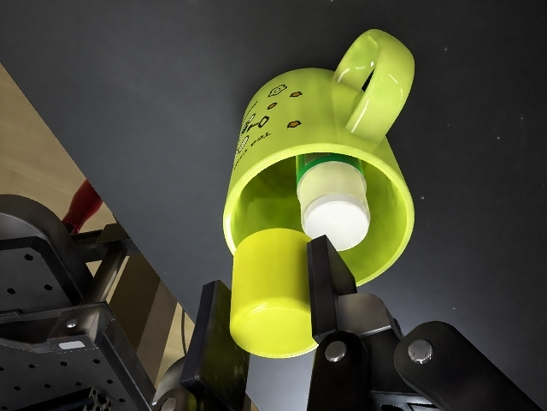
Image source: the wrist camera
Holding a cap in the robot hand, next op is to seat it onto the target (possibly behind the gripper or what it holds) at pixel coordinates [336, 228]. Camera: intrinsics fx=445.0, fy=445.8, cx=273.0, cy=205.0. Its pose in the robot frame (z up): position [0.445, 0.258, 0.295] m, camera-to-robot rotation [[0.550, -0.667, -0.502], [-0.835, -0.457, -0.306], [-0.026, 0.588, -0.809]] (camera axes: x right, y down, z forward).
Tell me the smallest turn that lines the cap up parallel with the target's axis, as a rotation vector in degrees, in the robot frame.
[-5, 3, 0]

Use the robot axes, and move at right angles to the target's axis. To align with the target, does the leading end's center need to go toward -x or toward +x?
+x

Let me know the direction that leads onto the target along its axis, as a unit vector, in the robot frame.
[0.00, 0.00, -1.00]

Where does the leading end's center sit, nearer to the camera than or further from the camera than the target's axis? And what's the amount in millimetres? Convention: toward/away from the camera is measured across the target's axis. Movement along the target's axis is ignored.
Nearer, 3 mm

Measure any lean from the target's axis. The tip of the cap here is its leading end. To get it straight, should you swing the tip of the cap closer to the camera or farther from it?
farther

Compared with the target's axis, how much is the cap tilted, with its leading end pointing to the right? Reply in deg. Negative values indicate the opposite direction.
-1.9

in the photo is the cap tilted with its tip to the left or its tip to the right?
left

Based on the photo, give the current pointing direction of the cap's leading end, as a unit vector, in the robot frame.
[0.05, 0.08, -1.00]
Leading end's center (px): (277, 259)
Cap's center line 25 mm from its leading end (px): (279, 320)
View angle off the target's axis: 39.3 deg
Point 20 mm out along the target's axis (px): (341, 264)
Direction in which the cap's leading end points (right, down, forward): [-0.02, -0.66, 0.75]
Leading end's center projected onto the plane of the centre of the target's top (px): (278, 224)
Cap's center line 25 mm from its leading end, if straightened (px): (276, 316)
